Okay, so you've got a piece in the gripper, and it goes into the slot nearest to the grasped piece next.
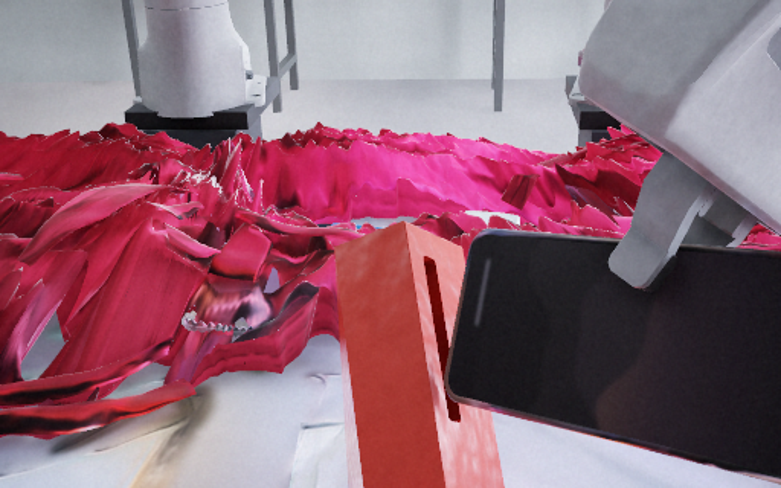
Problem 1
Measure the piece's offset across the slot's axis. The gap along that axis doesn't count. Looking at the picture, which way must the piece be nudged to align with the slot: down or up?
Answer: Down
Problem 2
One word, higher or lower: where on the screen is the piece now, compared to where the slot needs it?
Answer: higher
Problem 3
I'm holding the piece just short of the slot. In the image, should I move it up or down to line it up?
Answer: down
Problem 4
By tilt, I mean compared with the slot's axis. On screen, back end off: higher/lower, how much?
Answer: Lower, 22°
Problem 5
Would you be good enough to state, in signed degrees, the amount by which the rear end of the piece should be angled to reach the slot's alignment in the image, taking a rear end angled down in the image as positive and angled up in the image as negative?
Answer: -22°
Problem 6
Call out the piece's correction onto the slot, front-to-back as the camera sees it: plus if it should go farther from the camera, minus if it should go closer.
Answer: +10.8 mm
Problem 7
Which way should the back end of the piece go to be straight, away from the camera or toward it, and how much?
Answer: Away from the camera, 11 degrees.
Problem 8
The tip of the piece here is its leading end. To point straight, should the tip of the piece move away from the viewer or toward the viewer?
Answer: toward
